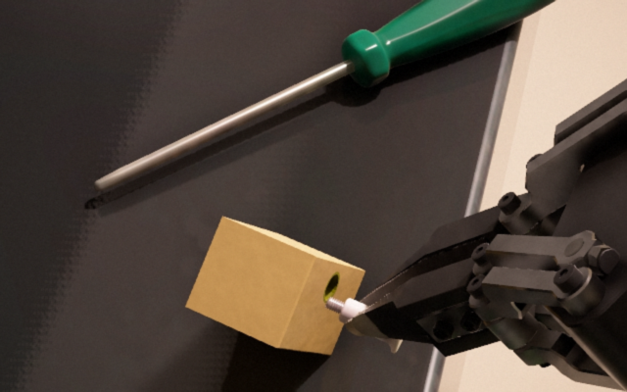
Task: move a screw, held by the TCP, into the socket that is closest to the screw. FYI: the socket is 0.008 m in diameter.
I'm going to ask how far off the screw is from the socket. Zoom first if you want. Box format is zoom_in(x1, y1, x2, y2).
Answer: zoom_in(280, 240, 380, 340)
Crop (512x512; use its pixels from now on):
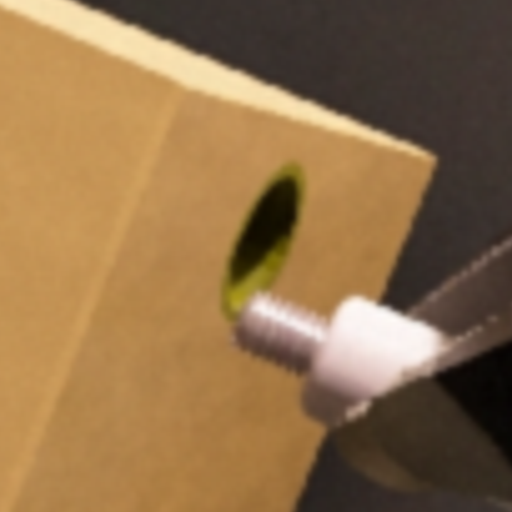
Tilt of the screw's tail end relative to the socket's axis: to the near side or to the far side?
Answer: far side
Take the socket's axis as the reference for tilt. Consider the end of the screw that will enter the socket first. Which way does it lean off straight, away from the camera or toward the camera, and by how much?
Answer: Toward the camera, 13°
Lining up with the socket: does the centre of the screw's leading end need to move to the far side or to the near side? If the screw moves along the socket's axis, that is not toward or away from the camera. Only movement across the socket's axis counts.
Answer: far side
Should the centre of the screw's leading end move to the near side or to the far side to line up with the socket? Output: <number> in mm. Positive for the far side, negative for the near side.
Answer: 10
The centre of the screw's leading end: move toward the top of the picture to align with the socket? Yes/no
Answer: yes
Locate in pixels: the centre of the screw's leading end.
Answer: x=239, y=315
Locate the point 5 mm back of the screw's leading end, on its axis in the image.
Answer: x=322, y=352
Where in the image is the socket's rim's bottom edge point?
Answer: x=234, y=308
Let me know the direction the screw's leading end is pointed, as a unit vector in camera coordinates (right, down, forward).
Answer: [-0.91, -0.40, 0.14]
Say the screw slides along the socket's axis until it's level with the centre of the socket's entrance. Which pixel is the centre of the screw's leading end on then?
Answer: x=177, y=288
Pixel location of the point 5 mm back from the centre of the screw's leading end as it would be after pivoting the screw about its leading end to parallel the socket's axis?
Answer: x=318, y=350
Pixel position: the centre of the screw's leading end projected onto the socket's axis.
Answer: x=324, y=269
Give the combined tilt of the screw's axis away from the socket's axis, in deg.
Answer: 13°
